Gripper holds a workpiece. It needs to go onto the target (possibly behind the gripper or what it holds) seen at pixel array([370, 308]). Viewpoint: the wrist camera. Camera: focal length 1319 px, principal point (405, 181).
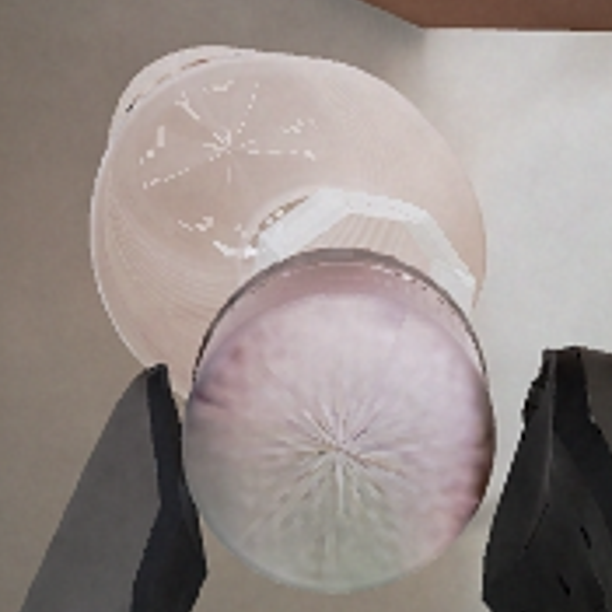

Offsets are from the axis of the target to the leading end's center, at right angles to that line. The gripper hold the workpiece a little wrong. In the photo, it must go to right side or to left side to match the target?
Right side
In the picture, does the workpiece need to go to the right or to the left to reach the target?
It needs to go to the right.
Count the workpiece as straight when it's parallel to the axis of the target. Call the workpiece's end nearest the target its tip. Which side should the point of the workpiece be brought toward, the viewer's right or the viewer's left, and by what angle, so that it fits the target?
The viewer's left, 9°
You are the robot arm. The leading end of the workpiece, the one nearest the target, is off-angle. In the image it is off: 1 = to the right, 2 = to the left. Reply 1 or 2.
1
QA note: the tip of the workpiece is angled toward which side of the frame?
Right
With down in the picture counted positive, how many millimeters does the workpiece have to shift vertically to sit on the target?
-7.2 mm
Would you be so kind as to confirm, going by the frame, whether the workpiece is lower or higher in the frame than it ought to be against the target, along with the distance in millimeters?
Lower, 7.2 mm
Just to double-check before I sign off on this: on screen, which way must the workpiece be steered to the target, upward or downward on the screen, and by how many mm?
Upward, 7.2 mm
